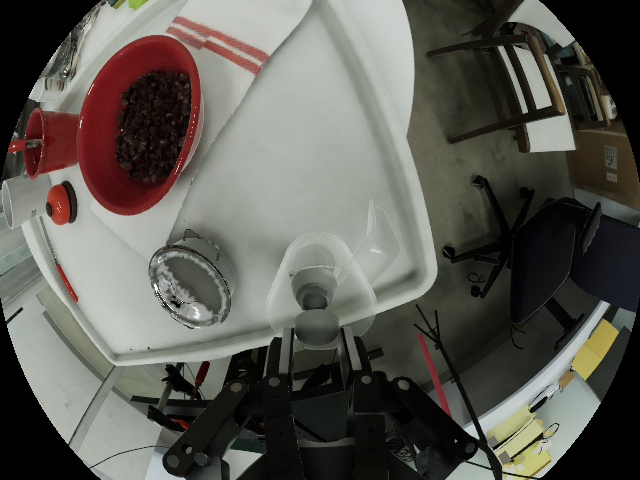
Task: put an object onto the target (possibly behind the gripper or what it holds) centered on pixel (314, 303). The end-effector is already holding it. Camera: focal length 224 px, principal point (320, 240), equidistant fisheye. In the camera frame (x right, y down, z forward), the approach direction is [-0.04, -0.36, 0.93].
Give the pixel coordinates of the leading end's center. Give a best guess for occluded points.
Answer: (316, 323)
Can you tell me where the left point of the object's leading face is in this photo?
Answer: (293, 324)
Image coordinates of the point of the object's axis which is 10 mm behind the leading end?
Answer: (317, 336)
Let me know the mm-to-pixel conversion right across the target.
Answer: 1.3
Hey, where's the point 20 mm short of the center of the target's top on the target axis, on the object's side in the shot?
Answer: (315, 320)
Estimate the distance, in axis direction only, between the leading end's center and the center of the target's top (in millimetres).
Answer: 29.1 mm
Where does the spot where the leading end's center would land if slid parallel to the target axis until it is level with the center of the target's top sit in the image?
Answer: (315, 298)
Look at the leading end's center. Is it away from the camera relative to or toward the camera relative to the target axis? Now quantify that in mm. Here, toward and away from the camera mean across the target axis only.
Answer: toward, 5.4 mm
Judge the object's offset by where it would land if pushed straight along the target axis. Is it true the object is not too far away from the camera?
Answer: Yes
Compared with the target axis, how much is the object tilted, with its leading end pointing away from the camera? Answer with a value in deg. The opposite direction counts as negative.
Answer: -10
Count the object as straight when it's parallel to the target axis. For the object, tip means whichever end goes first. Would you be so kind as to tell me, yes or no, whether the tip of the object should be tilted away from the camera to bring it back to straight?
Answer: Yes
